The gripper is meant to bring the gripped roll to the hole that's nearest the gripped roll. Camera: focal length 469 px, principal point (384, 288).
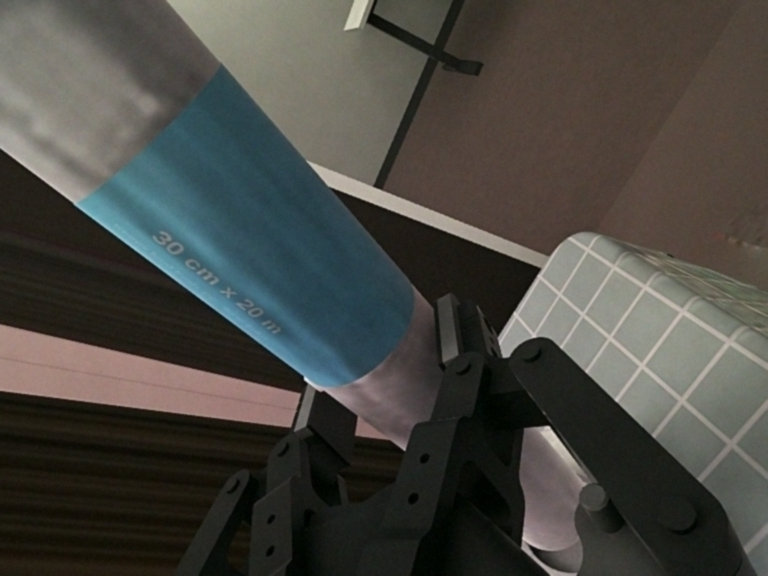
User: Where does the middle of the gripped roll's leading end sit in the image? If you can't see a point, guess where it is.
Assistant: (549, 505)
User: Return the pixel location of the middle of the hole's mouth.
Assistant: (565, 521)
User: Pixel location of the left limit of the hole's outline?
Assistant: (520, 528)
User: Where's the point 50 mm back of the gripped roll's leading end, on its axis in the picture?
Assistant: (513, 472)
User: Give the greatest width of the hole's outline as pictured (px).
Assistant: 101 px
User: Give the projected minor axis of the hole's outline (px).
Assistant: 90 px
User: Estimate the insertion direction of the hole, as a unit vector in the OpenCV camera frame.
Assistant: [0.45, 0.63, 0.64]
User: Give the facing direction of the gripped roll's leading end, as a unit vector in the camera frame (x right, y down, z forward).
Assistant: [0.56, 0.60, 0.58]
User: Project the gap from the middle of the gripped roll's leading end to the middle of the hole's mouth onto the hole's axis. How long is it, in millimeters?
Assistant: 16.3 mm
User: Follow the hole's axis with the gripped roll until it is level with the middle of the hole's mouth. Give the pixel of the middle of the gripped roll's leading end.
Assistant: (555, 515)
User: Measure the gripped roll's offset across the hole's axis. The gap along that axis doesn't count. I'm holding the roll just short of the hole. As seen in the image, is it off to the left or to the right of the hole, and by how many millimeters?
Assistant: To the left, 4.2 mm
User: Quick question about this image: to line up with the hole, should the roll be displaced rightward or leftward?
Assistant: It should be displaced rightward.
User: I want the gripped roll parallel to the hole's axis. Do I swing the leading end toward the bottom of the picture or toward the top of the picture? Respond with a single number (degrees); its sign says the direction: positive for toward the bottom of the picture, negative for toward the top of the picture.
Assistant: -1.2
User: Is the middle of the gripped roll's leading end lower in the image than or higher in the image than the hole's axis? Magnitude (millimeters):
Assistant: higher, 4.1 mm
